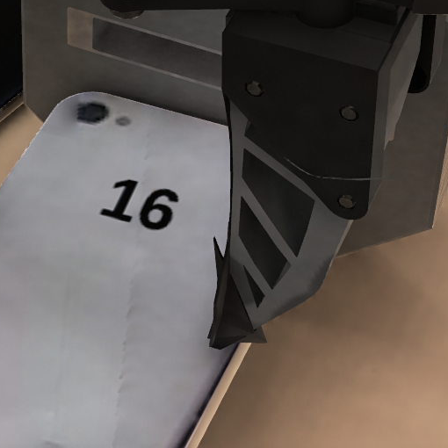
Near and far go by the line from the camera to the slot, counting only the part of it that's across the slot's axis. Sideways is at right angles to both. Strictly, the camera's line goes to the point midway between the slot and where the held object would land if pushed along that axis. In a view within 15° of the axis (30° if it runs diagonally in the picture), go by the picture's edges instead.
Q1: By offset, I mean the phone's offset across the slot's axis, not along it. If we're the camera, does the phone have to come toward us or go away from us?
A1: toward us

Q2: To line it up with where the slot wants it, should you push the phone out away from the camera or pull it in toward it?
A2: Pull in

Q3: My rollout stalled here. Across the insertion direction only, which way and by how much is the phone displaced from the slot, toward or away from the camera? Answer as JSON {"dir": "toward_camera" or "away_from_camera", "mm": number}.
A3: {"dir": "away_from_camera", "mm": 16.3}

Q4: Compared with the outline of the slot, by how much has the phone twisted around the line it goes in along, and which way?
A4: Anticlockwise, 3°.

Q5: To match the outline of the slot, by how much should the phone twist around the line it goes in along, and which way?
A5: Clockwise, 3°.
